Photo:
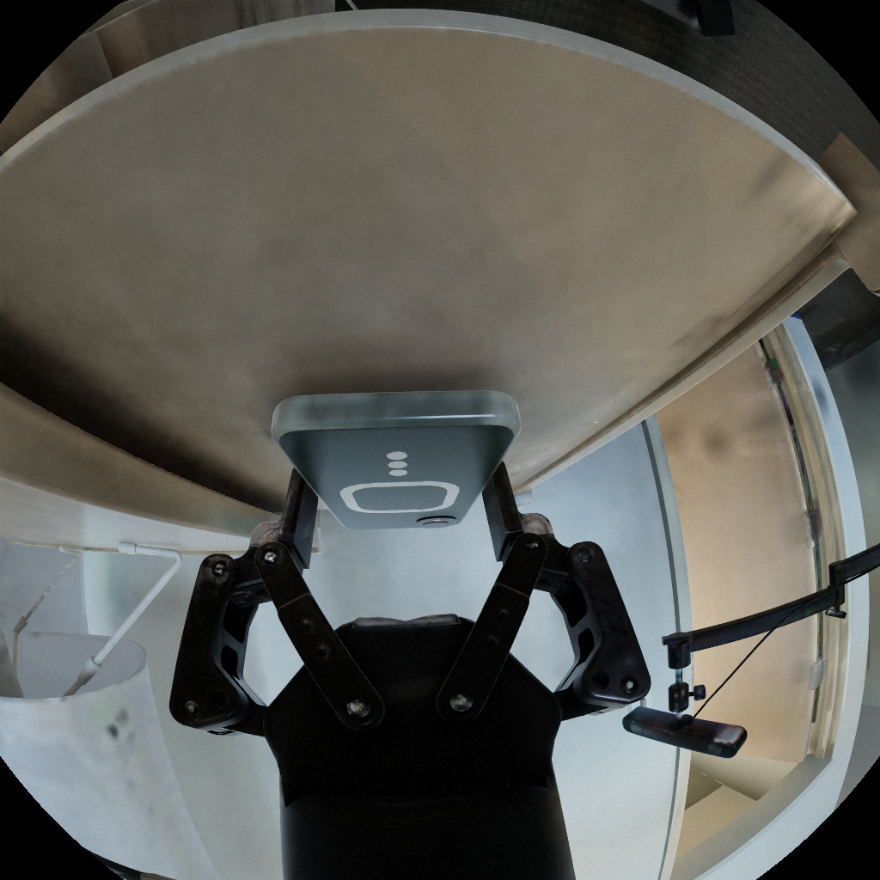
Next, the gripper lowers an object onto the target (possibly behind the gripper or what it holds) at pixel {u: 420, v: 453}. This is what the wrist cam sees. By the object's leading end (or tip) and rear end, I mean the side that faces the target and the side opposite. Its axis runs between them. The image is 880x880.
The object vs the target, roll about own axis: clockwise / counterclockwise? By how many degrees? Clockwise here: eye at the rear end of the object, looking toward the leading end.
0 degrees
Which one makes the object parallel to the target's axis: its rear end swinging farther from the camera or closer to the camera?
Farther
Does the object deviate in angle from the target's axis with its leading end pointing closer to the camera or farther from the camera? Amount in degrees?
Farther, 7 degrees
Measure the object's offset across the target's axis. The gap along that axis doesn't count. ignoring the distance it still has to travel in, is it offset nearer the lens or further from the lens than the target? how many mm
nearer the lens, 21.5 mm
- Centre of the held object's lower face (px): (399, 475)
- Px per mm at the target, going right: 1.9
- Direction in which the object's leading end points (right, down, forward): [-0.07, -0.91, 0.41]
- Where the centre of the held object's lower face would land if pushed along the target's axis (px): (396, 443)
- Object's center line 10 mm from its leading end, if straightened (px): (401, 497)
